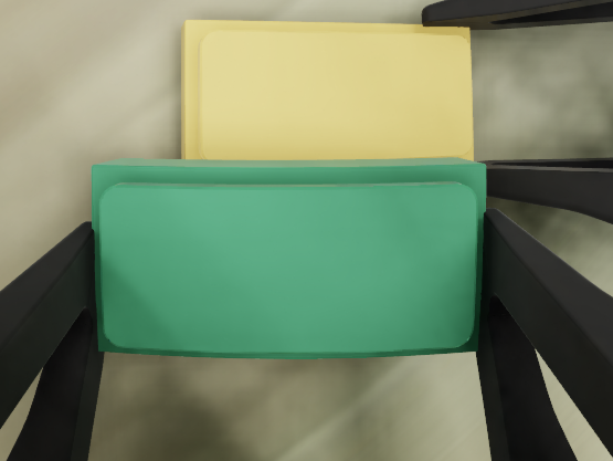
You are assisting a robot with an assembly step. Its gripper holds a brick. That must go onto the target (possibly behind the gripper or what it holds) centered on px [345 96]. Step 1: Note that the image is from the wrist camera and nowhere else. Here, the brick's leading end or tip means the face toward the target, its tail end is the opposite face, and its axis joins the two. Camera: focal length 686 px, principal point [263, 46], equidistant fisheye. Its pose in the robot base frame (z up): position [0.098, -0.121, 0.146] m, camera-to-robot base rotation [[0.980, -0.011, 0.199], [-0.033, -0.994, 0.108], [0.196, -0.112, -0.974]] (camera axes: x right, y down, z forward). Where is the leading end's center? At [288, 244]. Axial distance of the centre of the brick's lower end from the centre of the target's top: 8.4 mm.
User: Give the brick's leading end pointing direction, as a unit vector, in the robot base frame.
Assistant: [0.23, 0.01, -0.97]
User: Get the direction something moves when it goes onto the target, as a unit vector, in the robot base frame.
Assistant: [0.00, 0.00, -1.00]
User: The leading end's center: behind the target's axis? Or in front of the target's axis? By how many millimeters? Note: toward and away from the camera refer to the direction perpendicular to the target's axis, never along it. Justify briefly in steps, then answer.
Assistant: Leading end at [288, 244], target at [345, 96]
Gap along the axis ≈ 8.4 mm
Pushed straight on, it lands at [278, 237]
Its miss has a component of 34.6 px toward the viewer
Scale that way ≈ 4.84 px/mm
Offset = 34.6 / 4.84 = 7.1 mm
=> in front, 7.1 mm
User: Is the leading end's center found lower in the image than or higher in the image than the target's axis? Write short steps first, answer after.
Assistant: Leading end at [288, 244], target at [345, 96]
Gap along the axis ≈ 8.4 mm
Pushed straight on, it lands at [278, 237]
Its miss has a component of 152.2 px toward the bottom of the picture
Scale that way ≈ 5.02 px/mm
Offset = 152.2 / 5.02 = 30.3 mm
=> lower
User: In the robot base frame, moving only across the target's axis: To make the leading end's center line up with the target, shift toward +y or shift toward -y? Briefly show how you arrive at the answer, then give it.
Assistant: Move toward the bottom of the picture ≈ -30.3 mm, along [-0.26, -0.97, 0.00]
Move away from the viewer ≈ 7.2 mm, along [0.97, -0.26, 0.00]
y: -30.3 × -0.97 + 7.2 × -0.26 = 27.5 mm
=> +y
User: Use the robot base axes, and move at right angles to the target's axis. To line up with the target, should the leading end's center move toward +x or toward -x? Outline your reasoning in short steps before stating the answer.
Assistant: Move toward the bottom of the picture ≈ -30.3 mm, along [-0.26, -0.97, 0.00]
Move away from the viewer ≈ 7.2 mm, along [0.97, -0.26, 0.00]
x: -30.3 × -0.26 + 7.2 × 0.97 = 14.9 mm
=> +x
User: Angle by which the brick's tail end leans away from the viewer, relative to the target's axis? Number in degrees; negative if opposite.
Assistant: -13
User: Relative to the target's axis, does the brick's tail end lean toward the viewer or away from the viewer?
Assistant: toward
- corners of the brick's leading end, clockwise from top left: [118, 157], [458, 156], [454, 320], [122, 320]
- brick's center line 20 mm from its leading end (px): [288, 267]
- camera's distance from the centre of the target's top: 13.9 cm
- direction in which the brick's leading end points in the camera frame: [0.04, 0.10, 0.99]
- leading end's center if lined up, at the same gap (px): [358, 94]
